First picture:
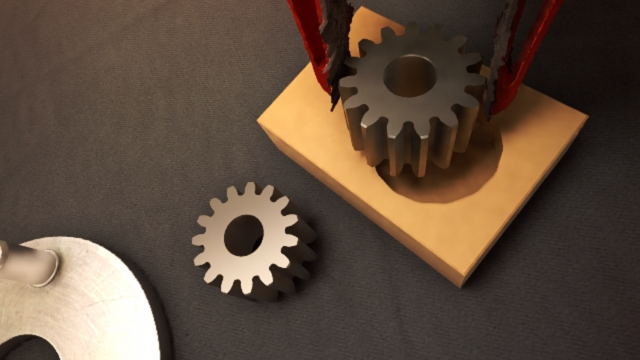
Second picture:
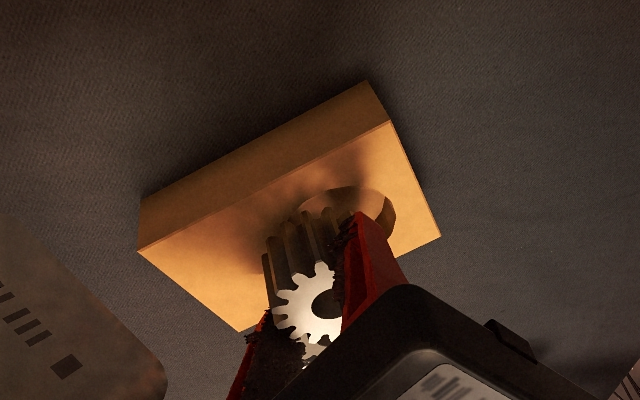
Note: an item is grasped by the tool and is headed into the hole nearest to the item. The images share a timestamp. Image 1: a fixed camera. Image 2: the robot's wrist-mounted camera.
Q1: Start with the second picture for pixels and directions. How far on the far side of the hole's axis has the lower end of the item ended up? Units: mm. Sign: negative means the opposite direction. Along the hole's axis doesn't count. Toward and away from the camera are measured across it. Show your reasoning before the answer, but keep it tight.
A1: The second picture: leading end at (318, 251), hole at (340, 230)
The first picture: leading end at (408, 122), hole at (434, 143)
Let g be the gap along the axis, d the offset away from the second picture's camera, and s the offset to the right in the second picture
s ≈ -10.2 mm
In the second picture it looks 4.5 mm out along the axis: 0.74 g + 0.67 d + 0.03 s = 4.5
In the first picture it looks 7.5 mm out along the axis: 0.45 g - 0.59 d - 0.68 s = 7.5
Solving: g = 4.4 mm, d = 2.4 mm
So: 2.4

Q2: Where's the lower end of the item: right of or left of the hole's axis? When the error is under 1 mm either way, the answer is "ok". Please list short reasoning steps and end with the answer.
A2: Leading end at (318, 251), hole at (340, 230)
Gap along the axis ≈ 4.4 mm
Pushed straight in, it lands at (315, 242)
Its miss has a component of 27.1 px left
Scale that way ≈ 2.65 px/mm
Offset = 27.1 / 2.65 = 10.2 mm
So: left

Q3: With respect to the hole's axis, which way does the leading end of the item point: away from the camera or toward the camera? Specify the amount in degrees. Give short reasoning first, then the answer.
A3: If it were straight, the item would be seen about 50° from end-on
It's seen about 45° from end-on
Its tail end leans 50 - 45 = 5° toward the camera, so its leading end points away from the camera
So: away, 5°
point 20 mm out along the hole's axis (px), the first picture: (433, 114)
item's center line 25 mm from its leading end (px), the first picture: (410, 76)
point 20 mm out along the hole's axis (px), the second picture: (354, 271)
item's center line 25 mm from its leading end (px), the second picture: (333, 302)
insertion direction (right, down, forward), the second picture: [-0.22, -0.66, 0.72]
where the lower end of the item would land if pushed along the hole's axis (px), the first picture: (409, 129)

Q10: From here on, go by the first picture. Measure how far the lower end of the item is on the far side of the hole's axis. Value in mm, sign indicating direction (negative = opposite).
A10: 6.7

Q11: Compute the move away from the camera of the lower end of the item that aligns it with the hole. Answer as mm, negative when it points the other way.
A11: -6.7
